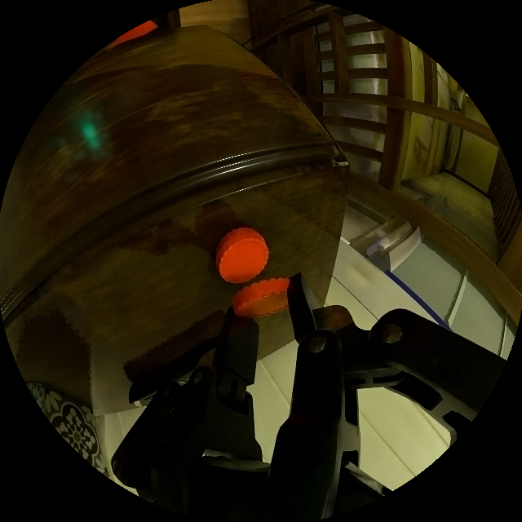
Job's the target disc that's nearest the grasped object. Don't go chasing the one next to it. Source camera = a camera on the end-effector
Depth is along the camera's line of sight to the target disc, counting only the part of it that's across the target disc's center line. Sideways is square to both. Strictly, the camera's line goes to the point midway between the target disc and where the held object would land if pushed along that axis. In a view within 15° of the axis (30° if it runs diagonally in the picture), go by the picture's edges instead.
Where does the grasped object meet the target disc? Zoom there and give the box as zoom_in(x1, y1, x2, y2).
zoom_in(180, 200, 320, 340)
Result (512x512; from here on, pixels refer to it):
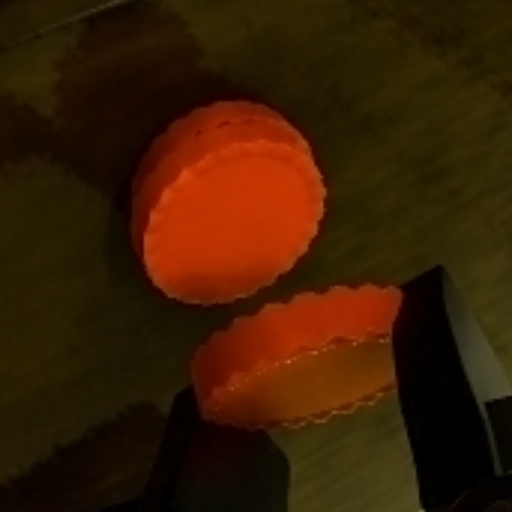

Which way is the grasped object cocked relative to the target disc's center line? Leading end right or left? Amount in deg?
right, 18°

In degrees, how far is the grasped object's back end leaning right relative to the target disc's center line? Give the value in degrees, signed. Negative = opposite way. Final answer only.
-18

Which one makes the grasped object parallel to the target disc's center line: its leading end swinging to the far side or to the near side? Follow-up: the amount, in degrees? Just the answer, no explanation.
far side, 11°

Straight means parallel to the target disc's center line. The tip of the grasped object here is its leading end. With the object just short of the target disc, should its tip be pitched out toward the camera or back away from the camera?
Back away from the camera
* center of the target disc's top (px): x=239, y=230
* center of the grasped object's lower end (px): x=307, y=343
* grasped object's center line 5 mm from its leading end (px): x=317, y=377
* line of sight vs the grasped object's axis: 69°
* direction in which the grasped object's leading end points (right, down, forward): [-0.26, -0.81, 0.52]
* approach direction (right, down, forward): [-0.48, -0.56, 0.67]
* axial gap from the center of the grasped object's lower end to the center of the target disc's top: 25 mm
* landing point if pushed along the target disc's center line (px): x=229, y=235
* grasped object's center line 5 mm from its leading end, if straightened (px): x=326, y=369
